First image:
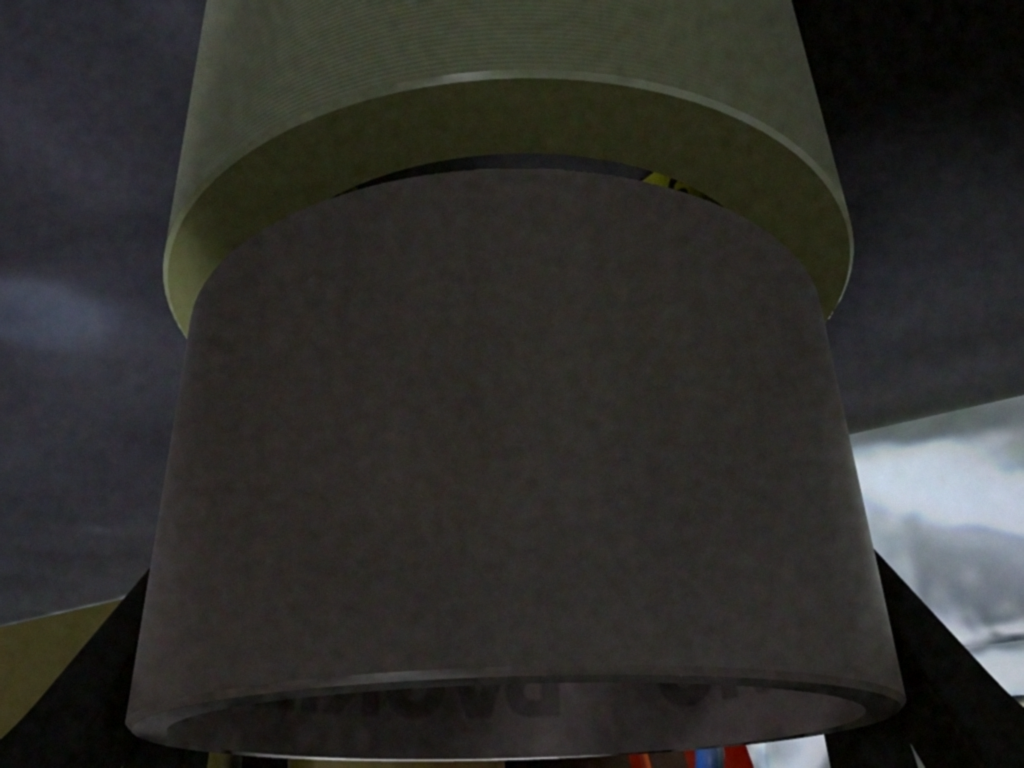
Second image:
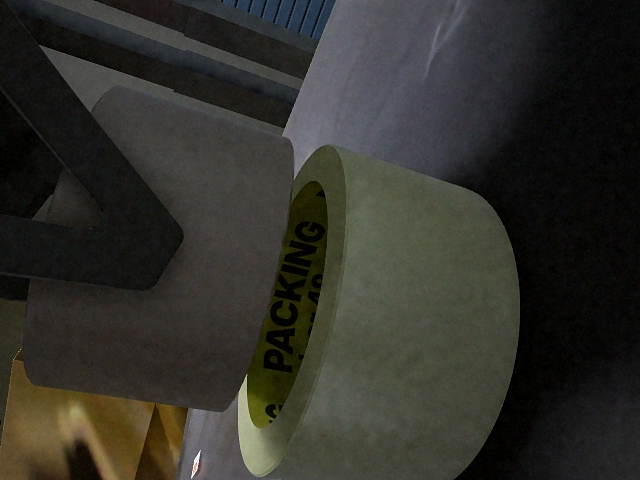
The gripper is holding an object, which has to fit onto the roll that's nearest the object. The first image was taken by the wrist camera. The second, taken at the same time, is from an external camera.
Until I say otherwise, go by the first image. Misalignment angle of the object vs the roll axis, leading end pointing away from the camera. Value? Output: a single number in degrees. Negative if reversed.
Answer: 0.0
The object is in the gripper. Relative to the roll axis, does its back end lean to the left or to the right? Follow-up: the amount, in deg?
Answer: 0.9° left
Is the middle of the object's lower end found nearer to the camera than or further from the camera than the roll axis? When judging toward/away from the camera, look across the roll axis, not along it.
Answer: nearer
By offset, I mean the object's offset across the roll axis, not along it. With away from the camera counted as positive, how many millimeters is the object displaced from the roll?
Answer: -7 mm
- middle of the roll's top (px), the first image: (511, 325)
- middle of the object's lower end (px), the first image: (507, 366)
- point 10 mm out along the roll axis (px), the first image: (514, 383)
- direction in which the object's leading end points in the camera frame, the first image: [-0.03, -0.89, 0.45]
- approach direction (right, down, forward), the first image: [-0.04, -0.89, 0.45]
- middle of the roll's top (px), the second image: (280, 298)
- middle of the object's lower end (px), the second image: (251, 270)
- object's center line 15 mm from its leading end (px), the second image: (203, 259)
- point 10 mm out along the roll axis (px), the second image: (250, 291)
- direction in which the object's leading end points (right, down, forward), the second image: [0.93, 0.24, 0.27]
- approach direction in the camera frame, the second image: [0.93, 0.25, 0.28]
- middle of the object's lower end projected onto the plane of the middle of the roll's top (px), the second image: (284, 277)
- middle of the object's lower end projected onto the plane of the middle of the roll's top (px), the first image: (504, 301)
